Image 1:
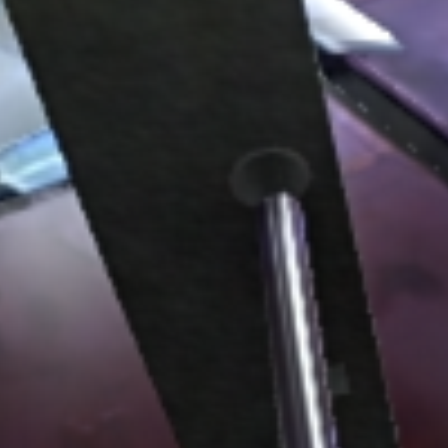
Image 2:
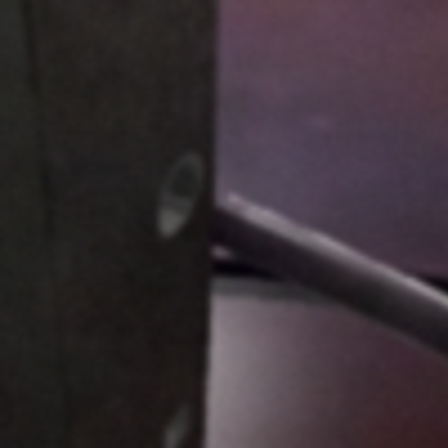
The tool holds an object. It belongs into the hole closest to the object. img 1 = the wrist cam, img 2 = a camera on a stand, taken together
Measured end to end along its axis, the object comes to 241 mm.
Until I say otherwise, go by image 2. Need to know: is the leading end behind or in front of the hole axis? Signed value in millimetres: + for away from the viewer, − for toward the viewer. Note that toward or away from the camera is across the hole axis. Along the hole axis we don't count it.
1.5
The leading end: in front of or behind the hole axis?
behind
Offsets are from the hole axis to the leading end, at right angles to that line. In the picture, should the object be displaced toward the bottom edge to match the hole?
No
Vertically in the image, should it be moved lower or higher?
Higher
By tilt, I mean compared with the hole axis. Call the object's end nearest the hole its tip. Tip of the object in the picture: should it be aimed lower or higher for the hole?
lower
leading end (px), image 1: (278, 210)
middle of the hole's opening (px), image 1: (270, 178)
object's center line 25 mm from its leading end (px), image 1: (296, 315)
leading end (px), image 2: (219, 219)
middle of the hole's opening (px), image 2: (179, 196)
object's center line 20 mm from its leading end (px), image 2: (337, 272)
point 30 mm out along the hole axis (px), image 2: (361, 262)
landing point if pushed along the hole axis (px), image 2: (180, 205)
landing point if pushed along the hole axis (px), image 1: (273, 187)
